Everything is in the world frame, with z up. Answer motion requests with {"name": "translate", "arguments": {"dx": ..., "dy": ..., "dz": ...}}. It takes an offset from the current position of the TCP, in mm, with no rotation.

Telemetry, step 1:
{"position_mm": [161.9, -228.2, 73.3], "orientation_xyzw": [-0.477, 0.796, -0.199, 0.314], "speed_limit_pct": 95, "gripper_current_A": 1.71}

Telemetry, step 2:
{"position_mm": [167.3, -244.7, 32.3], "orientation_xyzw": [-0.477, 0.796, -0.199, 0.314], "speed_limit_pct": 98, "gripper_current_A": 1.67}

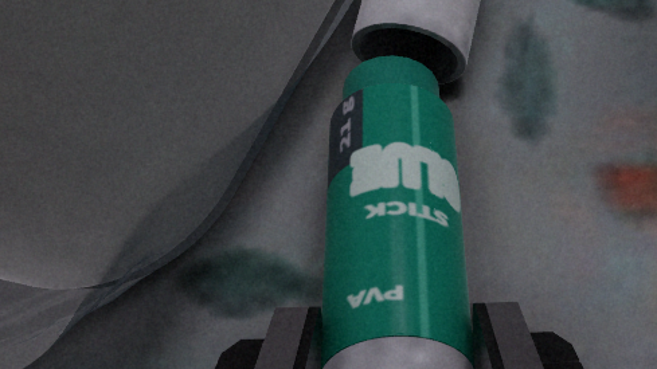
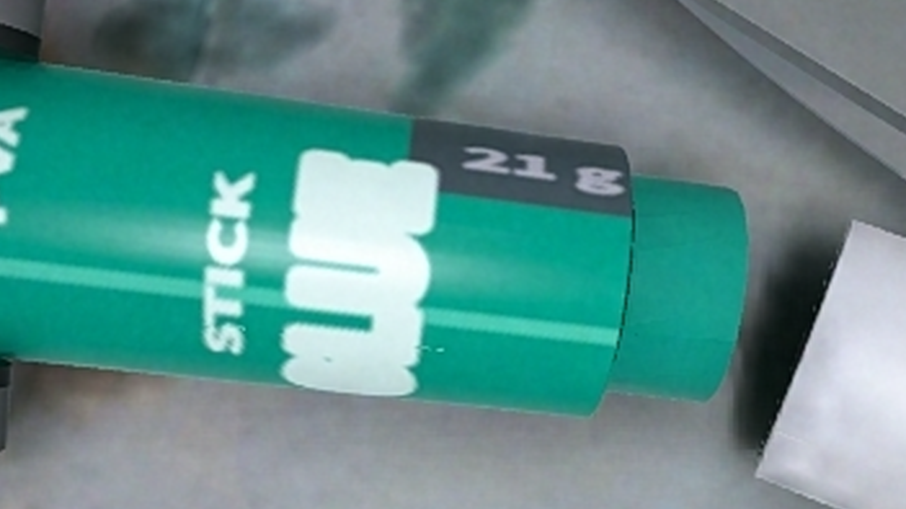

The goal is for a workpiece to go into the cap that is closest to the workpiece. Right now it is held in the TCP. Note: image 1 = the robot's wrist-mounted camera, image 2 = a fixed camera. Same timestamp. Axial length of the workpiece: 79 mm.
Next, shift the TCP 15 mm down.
{"name": "translate", "arguments": {"dx": 0.0, "dy": 0.0, "dz": -15.0}}
